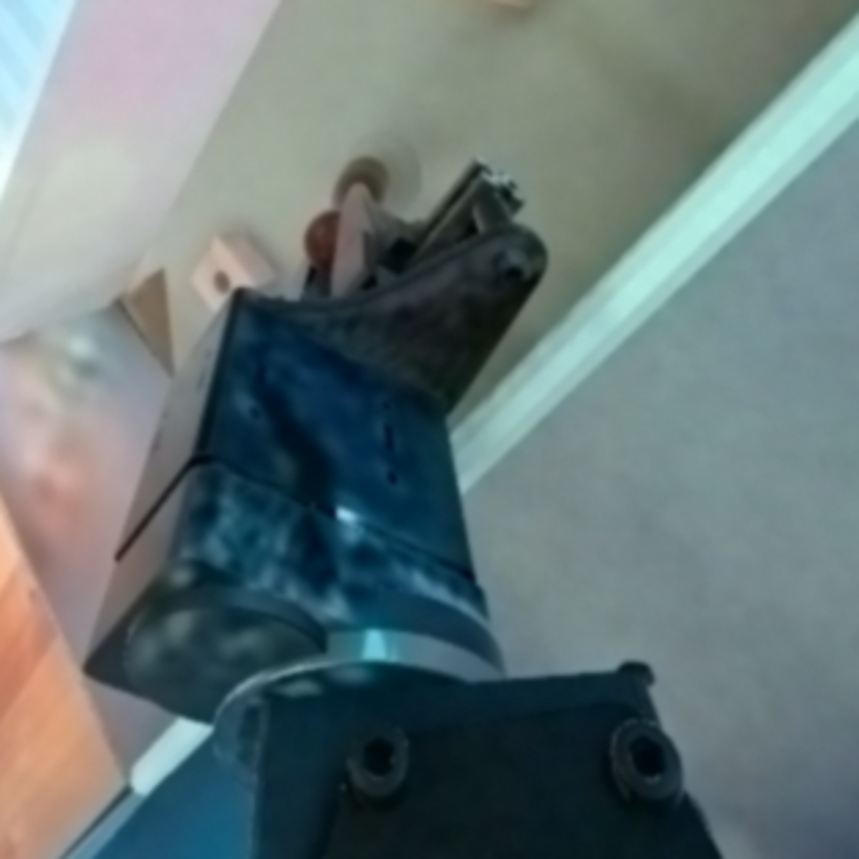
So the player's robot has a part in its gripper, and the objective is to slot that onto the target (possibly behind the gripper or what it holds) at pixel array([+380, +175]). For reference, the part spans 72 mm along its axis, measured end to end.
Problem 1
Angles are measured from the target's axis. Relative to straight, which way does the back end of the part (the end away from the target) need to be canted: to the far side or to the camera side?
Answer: Far side

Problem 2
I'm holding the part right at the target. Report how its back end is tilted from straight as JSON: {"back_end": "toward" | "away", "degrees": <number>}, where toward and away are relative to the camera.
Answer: {"back_end": "toward", "degrees": 21}

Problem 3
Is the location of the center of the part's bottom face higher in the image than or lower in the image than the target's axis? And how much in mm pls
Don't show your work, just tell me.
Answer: higher, 0.3 mm

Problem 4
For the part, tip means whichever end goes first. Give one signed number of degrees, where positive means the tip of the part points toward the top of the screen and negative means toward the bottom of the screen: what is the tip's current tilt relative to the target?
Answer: 14

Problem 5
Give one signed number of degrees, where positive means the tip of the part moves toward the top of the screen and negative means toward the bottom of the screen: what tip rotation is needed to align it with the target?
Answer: -14
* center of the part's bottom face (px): [367, 177]
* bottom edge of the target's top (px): [391, 219]
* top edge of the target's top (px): [369, 131]
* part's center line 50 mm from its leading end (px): [343, 225]
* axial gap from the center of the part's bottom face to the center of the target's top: 8.0 mm
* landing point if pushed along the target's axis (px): [379, 174]
